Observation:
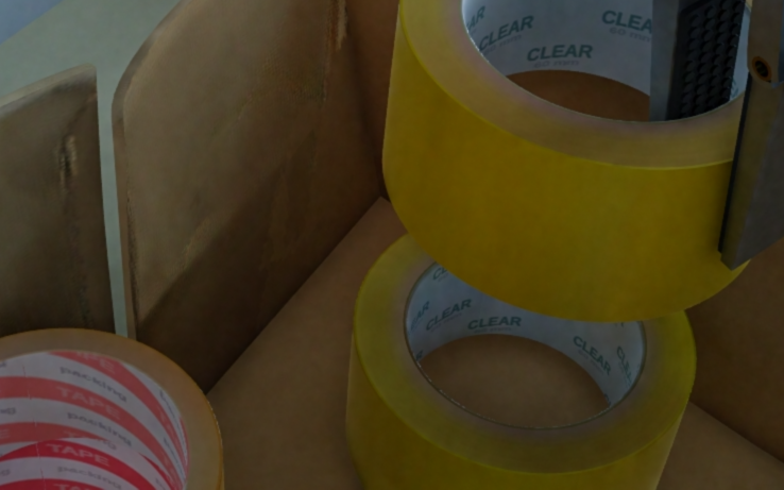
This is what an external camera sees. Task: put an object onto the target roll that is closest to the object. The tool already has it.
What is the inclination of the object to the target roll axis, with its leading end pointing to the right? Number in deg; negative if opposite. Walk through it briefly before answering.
Leading end at (572, 172)
50 mm back along its center line: (604, 48)
If it were straight, that would be at (601, 46)
The difference has a component of 3.2 px to the right
At about 3.54 px/mm, that's 3.2 / 3.54 = 0.9 mm
Its upper end leans asin(0.9 / 50) = 1° that way, so its leading end points to the left
Answer: -1
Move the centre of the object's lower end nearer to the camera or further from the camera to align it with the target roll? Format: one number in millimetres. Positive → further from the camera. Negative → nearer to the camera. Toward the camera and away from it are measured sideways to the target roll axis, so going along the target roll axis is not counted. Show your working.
Leading end at (572, 172), target roll at (525, 328)
Gap along the axis ≈ 80.5 mm
Pushed straight on, it lands at (535, 337)
Its miss has a component of 6.8 px nearer to the camera
Scale that way ≈ 2.16 px/mm
Offset = 6.8 / 2.16 = 3.1 mm
Answer: 3.1
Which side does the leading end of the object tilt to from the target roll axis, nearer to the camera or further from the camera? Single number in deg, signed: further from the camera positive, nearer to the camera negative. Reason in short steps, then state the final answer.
If it were straight, the object would be seen about 48° from end-on
It's seen about 47° from end-on
Its upper end leans 48 - 47 = 1° nearer to the camera, so its leading end points further from the camera
Answer: 1
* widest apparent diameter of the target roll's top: 348 px
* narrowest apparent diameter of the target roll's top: 263 px
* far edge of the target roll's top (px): (551, 210)
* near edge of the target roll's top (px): (493, 470)
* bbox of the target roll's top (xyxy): [353, 206, 696, 475]
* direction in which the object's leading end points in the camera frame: [-0.09, 0.72, 0.69]
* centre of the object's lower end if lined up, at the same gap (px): (560, 162)
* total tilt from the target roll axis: 1 degree
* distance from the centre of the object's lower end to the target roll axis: 5.4 mm
